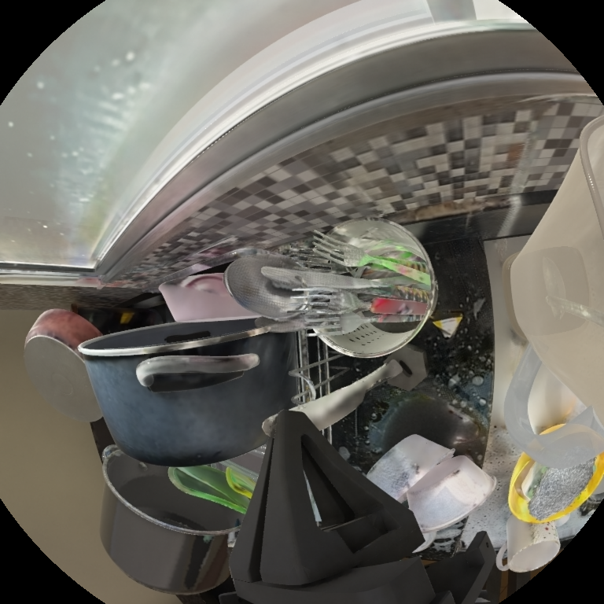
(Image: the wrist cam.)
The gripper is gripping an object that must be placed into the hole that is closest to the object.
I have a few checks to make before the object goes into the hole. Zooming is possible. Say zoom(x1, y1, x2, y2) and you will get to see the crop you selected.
zoom(350, 310, 450, 410)
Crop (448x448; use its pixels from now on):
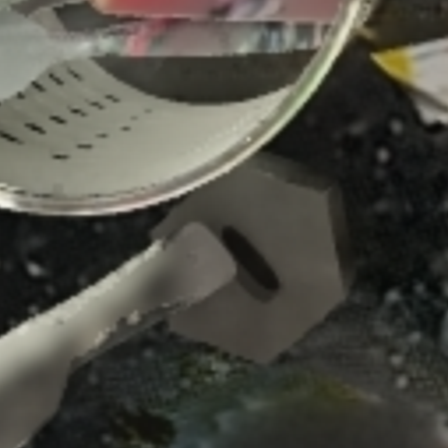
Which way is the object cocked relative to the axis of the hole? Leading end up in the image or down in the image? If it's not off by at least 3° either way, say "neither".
neither
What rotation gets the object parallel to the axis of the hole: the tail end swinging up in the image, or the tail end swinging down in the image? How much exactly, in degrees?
Down, 2°
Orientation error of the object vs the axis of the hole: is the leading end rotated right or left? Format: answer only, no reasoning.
Right
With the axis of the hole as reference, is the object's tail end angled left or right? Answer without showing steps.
Left
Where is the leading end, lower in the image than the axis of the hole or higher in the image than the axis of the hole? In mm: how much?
Higher, 7.2 mm
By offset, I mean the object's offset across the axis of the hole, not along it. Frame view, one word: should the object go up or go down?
down
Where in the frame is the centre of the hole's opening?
(246, 265)
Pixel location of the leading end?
(218, 245)
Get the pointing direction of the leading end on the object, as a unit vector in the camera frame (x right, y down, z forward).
[0.60, 0.06, 0.80]
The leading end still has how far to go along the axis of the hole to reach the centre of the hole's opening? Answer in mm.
Hard to tell at this size: about 0 to 24 mm. A closer look would help.
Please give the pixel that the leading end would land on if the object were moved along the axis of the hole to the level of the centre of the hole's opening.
(226, 236)
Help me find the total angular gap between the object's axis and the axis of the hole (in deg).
4°
